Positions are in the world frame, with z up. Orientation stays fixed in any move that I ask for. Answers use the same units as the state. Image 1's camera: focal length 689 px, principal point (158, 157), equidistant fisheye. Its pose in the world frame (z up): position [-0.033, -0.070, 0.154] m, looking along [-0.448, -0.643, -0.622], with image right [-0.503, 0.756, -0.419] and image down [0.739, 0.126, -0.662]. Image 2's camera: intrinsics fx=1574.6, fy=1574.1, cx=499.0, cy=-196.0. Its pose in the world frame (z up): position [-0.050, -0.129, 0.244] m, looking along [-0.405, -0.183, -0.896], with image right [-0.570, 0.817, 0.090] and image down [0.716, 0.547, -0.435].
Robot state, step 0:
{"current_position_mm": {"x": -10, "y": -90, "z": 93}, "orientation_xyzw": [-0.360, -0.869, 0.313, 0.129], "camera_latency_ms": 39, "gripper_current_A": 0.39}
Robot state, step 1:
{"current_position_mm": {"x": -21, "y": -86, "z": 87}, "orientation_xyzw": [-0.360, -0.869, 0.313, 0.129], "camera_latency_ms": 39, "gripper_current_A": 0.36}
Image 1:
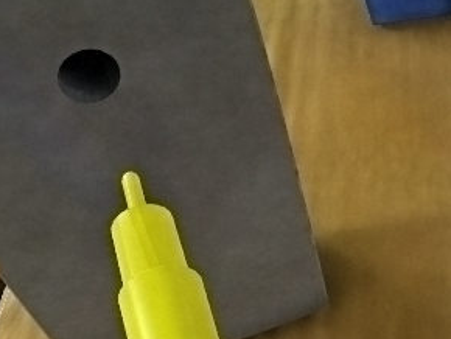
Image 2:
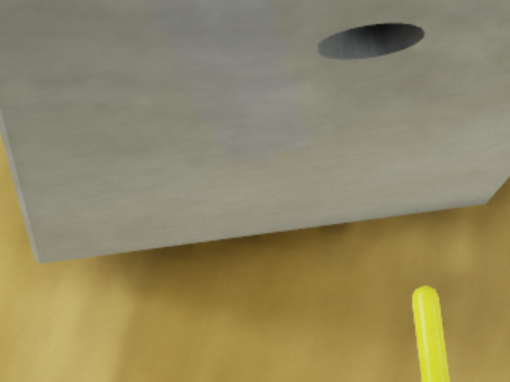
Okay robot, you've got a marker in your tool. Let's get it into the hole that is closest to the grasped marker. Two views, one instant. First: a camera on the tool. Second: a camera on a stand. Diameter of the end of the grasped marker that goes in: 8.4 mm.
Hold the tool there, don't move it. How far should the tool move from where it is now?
{"x": 0, "y": 0, "z": 0}

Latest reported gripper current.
0.36 A
